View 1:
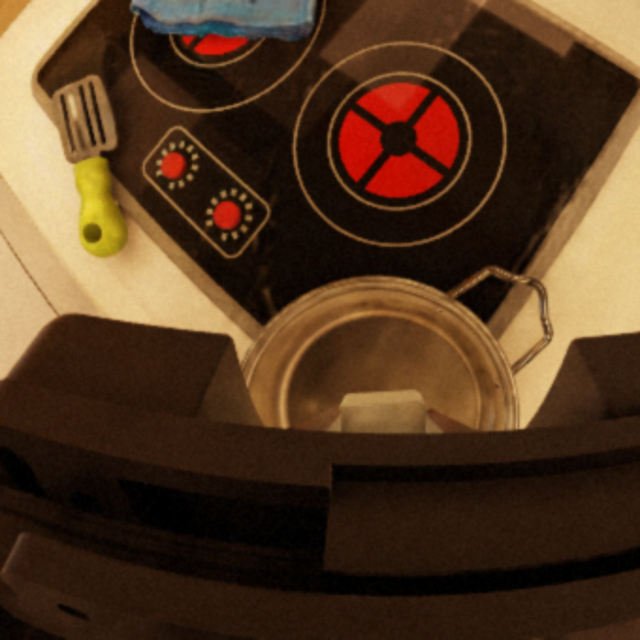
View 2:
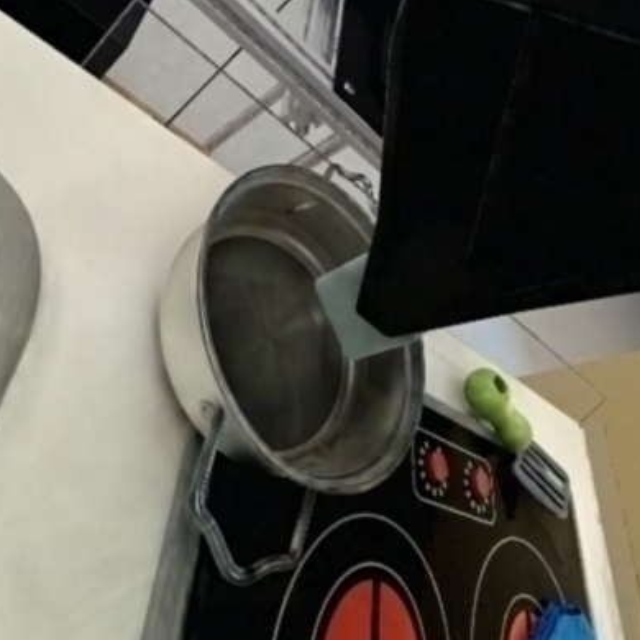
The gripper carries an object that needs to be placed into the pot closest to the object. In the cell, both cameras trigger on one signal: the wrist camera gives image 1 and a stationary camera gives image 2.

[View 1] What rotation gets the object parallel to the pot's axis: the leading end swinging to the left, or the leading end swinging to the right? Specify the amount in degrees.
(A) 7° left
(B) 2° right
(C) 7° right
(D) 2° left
C

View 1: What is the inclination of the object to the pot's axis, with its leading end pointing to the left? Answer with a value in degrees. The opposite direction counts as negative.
7

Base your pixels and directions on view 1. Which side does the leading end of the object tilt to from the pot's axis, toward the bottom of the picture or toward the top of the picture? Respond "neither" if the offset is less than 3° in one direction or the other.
neither

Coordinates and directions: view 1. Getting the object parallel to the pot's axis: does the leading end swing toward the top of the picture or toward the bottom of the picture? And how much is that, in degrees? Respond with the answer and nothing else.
2° down
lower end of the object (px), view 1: (384, 427)
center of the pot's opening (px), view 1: (369, 420)
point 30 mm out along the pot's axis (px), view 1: (353, 438)
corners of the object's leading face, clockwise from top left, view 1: (343, 393), (420, 387), (425, 459), (348, 464)
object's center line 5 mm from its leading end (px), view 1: (384, 430)
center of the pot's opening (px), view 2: (334, 314)
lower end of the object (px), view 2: (353, 309)
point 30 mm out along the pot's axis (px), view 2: (413, 285)
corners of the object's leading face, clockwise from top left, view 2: (308, 282), (360, 259), (394, 332), (346, 364)
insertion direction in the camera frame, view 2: [-0.73, 0.34, 0.59]
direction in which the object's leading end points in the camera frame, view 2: [-0.65, 0.35, 0.67]
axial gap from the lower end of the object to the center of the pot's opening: 13 mm
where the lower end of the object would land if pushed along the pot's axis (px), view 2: (322, 320)
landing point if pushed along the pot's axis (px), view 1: (389, 420)
